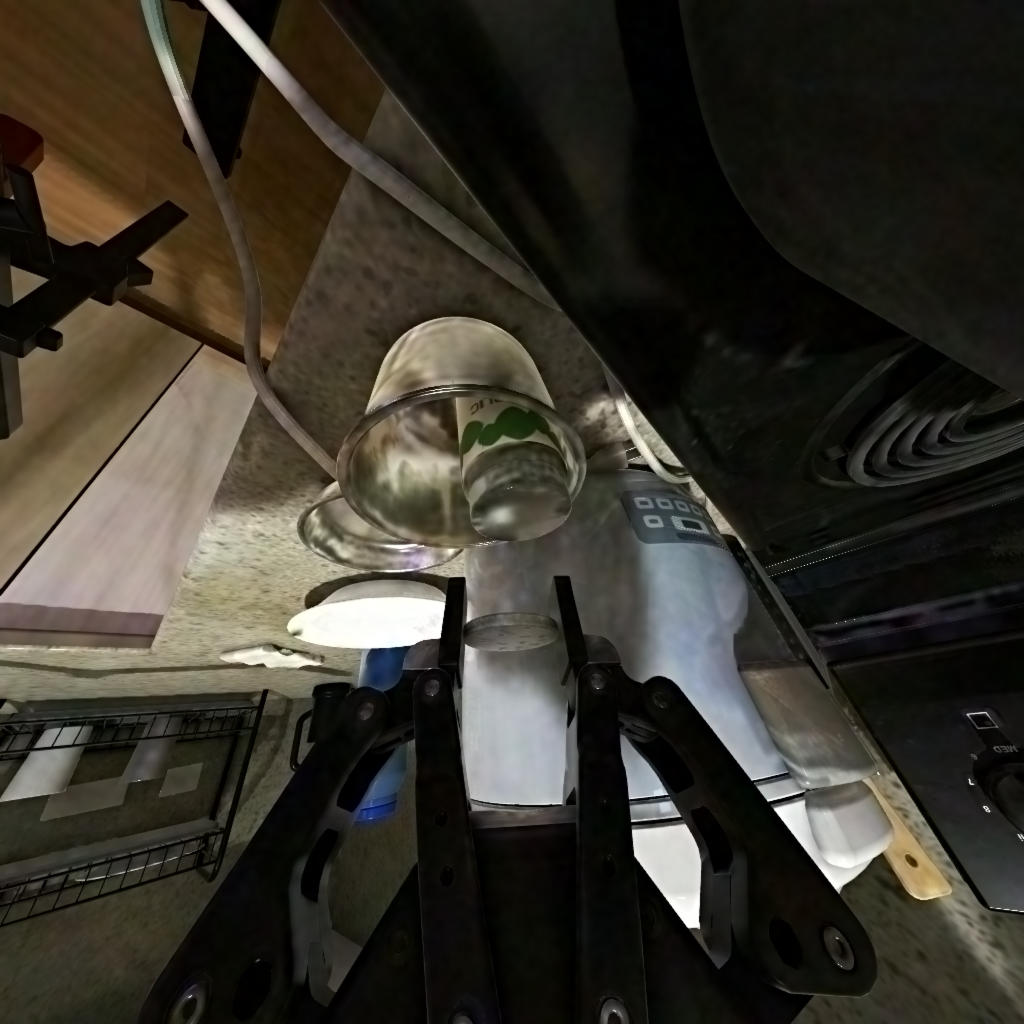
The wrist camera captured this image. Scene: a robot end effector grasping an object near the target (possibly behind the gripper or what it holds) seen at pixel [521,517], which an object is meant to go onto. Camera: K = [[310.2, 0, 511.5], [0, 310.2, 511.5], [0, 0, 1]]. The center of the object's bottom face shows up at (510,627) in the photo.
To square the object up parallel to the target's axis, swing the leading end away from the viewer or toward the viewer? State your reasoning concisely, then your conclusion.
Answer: If it were straight, the object would be seen about 76° from end-on
It's seen about 74° from end-on
Its back end leans 76 - 74 = 2° toward the viewer, so its leading end points away from the viewer
=> Toward
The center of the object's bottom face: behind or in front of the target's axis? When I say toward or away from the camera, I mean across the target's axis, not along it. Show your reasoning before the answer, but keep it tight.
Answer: Leading end at (510,627), target at (521,517)
Gap along the axis ≈ 34.5 mm
Pushed straight on, it lands at (500,552)
Its miss has a component of 30.7 px away from the viewer
Scale that way ≈ 1.13 px/mm
Offset = 30.7 / 1.13 = 27.2 mm
=> Behind
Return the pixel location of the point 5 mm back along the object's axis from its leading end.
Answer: (510,639)
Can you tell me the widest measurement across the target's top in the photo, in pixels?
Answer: 103 px
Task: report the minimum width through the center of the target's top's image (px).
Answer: 55 px
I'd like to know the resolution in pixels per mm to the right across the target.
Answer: 2.5
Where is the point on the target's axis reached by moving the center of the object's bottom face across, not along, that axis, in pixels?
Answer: (537,602)
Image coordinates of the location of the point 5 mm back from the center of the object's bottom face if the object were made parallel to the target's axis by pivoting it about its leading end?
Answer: (511,639)
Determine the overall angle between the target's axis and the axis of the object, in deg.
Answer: 5°
